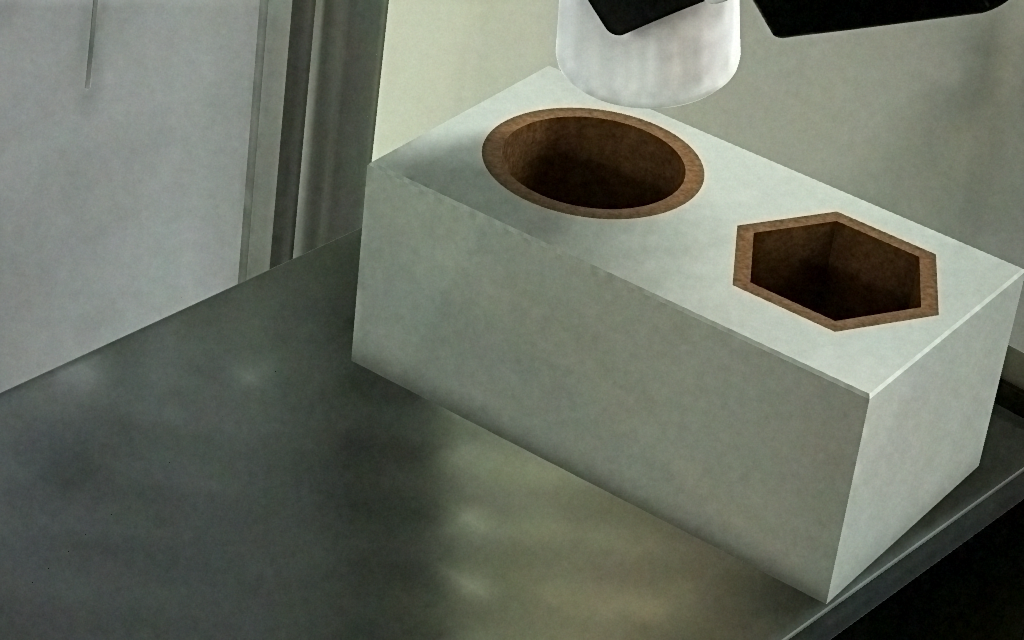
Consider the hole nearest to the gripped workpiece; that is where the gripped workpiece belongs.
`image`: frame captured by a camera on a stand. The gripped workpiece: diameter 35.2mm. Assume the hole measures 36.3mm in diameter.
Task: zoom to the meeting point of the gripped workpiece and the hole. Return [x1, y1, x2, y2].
[400, 0, 810, 410]
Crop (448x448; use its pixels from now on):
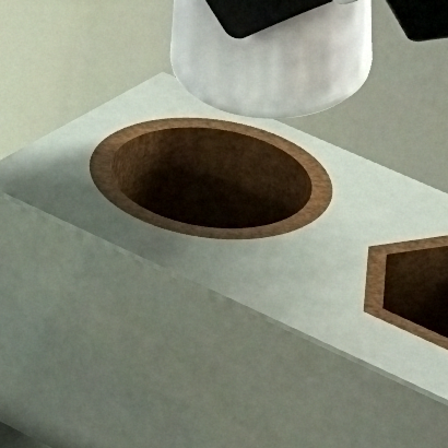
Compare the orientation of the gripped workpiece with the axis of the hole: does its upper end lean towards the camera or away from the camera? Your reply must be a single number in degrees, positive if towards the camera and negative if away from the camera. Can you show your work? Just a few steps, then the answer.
Bottom at [270, 68]
10 mm back along its center line: [271, 19]
If it were straight, that would be at [278, 17]
The difference has a component of 2.7 px towards the camera
At about 2.52 px/mm, that's 2.7 / 2.52 = 1.1 mm
Its upper end leans asin(1.1 / 10) = 6° that way, so its bottom points away from the camera
=> 6
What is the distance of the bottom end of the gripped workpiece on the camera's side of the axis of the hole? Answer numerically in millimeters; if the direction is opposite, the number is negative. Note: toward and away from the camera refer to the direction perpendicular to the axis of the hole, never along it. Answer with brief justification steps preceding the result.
Bottom at [270, 68], hole at [211, 176]
Gap along the axis ≈ 22.0 mm
Pushed straight in, it lands at [254, 177]
Its miss has a component of 4.8 px away from the camera
Scale that way ≈ 2.7 px/mm
Offset = 4.8 / 2.7 = 1.8 mm
=> -1.8
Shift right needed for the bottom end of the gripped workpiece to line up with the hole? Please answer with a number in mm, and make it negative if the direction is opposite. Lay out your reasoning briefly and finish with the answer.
Bottom at [270, 68], hole at [211, 176]
Gap along the axis ≈ 22.0 mm
Pushed straight in, it lands at [254, 177]
Its miss has a component of 43.3 px right
Scale that way ≈ 5.59 px/mm
Offset = 43.3 / 5.59 = 7.7 mm
=> -7.7
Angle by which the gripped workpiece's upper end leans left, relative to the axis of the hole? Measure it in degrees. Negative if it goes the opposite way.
6
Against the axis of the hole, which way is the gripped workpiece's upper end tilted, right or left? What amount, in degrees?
left, 6 degrees
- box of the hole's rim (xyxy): [110, 127, 312, 228]
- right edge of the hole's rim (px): [312, 190]
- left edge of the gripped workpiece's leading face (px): [172, 63]
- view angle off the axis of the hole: 61 degrees
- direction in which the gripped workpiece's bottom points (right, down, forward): [0.01, 0.78, 0.62]
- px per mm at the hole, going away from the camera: 2.7
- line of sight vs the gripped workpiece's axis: 57 degrees
